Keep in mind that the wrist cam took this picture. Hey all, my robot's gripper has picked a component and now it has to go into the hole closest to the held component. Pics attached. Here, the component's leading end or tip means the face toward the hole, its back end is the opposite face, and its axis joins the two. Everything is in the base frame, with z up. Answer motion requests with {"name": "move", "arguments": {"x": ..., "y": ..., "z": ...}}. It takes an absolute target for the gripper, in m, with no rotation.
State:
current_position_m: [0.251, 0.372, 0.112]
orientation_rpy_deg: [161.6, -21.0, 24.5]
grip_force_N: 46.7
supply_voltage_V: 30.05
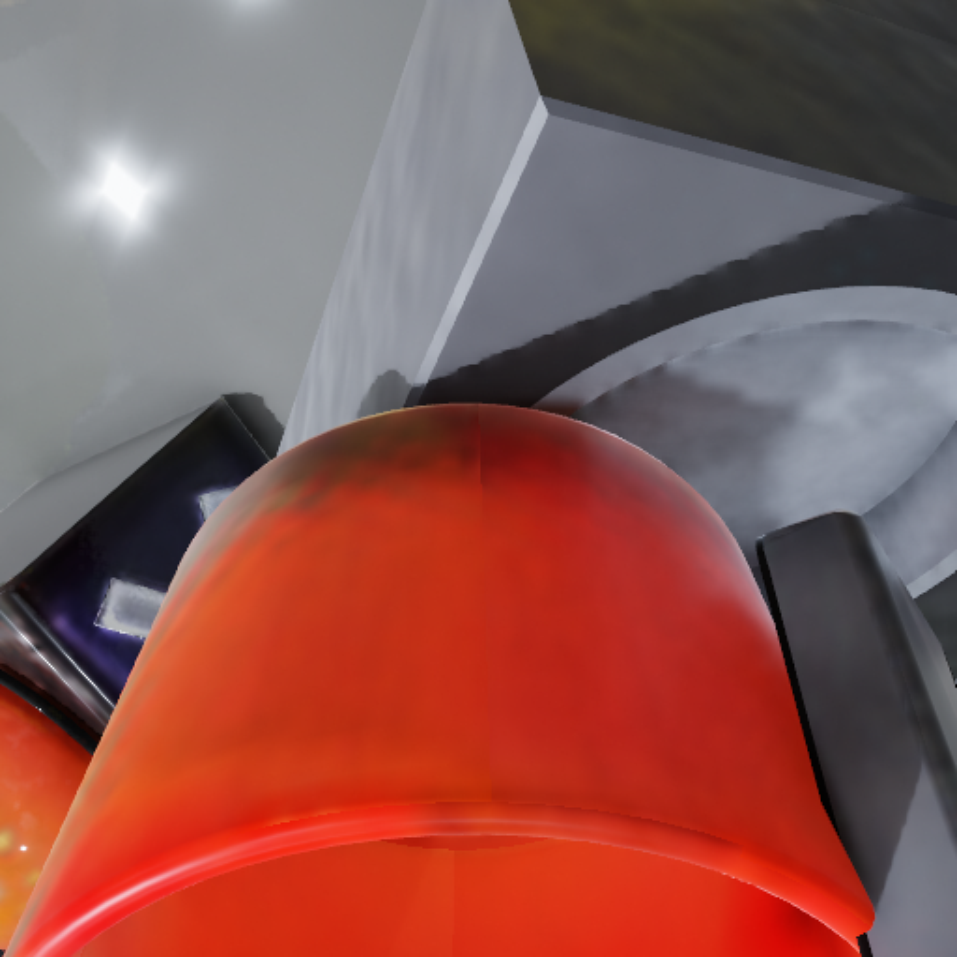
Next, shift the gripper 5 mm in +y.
{"name": "move", "arguments": {"x": 0.251, "y": 0.377, "z": 0.112}}
